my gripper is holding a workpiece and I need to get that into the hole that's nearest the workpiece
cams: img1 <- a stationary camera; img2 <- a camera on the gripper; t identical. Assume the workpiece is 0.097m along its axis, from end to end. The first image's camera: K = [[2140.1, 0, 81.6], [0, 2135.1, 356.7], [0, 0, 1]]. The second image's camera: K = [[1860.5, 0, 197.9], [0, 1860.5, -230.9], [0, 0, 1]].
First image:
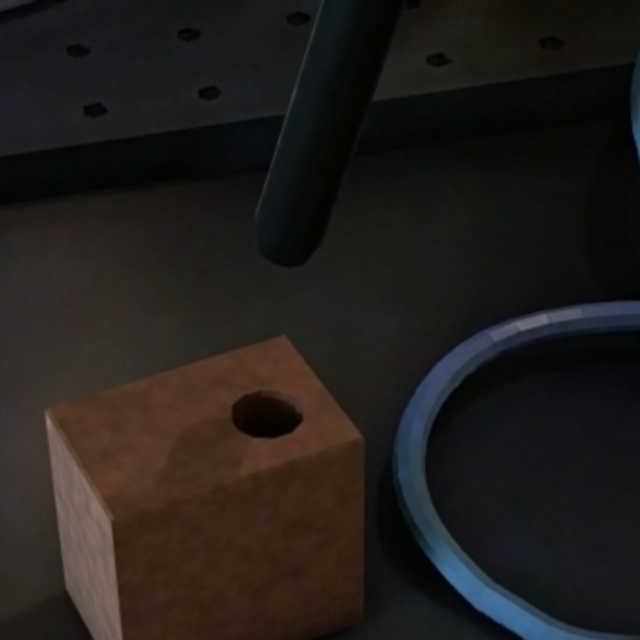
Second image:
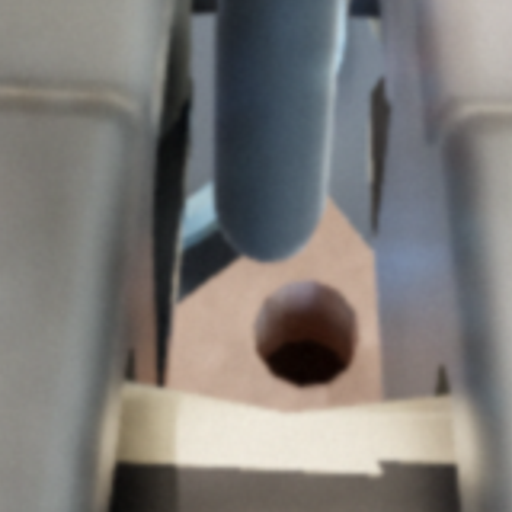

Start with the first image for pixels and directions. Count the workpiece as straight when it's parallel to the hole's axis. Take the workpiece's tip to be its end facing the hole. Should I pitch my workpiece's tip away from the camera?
No.
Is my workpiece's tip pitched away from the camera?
Yes.
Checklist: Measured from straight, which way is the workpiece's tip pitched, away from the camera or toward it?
The tip is pitched 5° away from the camera.
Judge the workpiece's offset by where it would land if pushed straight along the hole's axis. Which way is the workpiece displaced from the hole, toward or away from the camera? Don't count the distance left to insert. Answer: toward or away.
away
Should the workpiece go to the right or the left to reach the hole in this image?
The left
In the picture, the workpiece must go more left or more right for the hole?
More left
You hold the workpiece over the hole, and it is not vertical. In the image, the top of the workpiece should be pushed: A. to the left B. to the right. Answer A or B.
A
